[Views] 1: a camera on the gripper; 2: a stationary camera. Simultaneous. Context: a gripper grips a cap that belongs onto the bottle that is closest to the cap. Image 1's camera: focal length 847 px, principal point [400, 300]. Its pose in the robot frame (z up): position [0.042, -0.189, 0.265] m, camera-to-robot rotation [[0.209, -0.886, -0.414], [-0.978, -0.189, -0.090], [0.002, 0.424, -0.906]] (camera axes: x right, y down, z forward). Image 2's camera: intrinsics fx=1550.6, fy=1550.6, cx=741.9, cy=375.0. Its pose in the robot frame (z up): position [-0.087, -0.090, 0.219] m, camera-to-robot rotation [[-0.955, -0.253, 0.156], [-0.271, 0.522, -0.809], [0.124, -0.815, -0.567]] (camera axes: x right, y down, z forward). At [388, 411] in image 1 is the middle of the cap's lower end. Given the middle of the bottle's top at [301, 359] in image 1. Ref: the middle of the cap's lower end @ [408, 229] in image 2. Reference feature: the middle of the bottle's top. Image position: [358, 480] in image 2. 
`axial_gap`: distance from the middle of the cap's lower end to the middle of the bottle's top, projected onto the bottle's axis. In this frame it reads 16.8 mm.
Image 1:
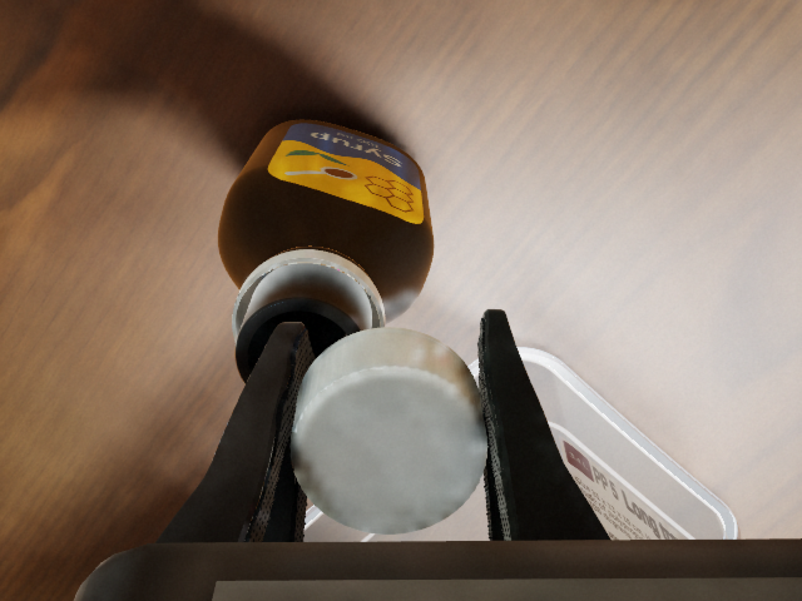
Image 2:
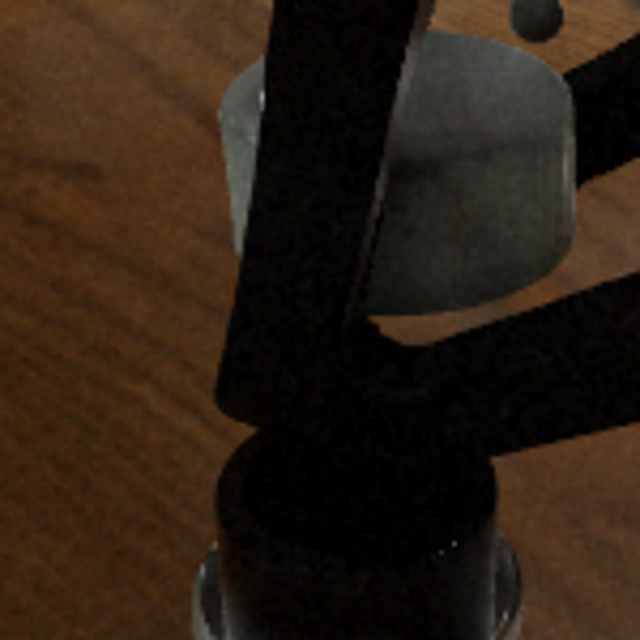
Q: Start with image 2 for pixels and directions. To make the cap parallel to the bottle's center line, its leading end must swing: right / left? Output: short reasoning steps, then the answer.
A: Leading end at [408, 229]
10 mm back along its center line: [401, 129]
If it were straight, that would be at [409, 131]
The difference has a component of 7.3 px left
At about 11.62 px/mm, that's 7.3 / 11.62 = 0.6 mm
Its tail end leans asin(0.6 / 10) = 3° that way, so its leading end points right
So: left

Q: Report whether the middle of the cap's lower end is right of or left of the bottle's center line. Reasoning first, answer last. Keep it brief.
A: Leading end at [408, 229], bottle at [358, 480]
Gap along the axis ≈ 16.8 mm
Pushed straight on, it lands at [408, 378]
Its miss has a component of 50.8 px right
Scale that way ≈ 10.98 px/mm
Offset = 50.8 / 10.98 = 4.6 mm
So: right

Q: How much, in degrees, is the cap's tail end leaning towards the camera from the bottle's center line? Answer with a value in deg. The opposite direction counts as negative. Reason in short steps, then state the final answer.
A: Leading end at [408, 229]
10 mm back along its center line: [401, 129]
If it were straight, that would be at [409, 131]
The difference has a component of 1.6 px farther from the camera
At about 5.17 px/mm, that's 1.6 / 5.17 = 0.3 mm
Its tail end leans asin(0.3 / 10) = 2° that way, so its leading end points closer to the camera
So: -2

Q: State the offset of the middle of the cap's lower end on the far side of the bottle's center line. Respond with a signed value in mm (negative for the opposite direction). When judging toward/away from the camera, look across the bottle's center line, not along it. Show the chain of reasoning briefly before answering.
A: Image 2: leading end at [408, 229], bottle at [358, 480]
Image 1: leading end at [388, 411], bottle at [301, 359]
Let g be the gap along the axis, d the offset away from image 2's camera, and s the offset to the right in image 2
s ≈ 4.6 mm
In image 2 it looks 22.8 mm out along the axis: 0.77 g + 0.63 d - 0.01 s = 22.8
In image 1 it looks 15.9 mm across the axis (right is positive): 0.88 d + 0.47 s = 15.9
Solving: g = 16.9 mm, d = 15.6 mm
So: 15.6
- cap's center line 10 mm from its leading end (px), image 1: [389, 442]
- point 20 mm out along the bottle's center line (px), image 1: [288, 419]
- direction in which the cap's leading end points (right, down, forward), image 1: [-0.02, -0.36, 0.93]
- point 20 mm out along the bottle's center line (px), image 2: [354, 291]
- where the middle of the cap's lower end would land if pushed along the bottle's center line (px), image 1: [389, 361]
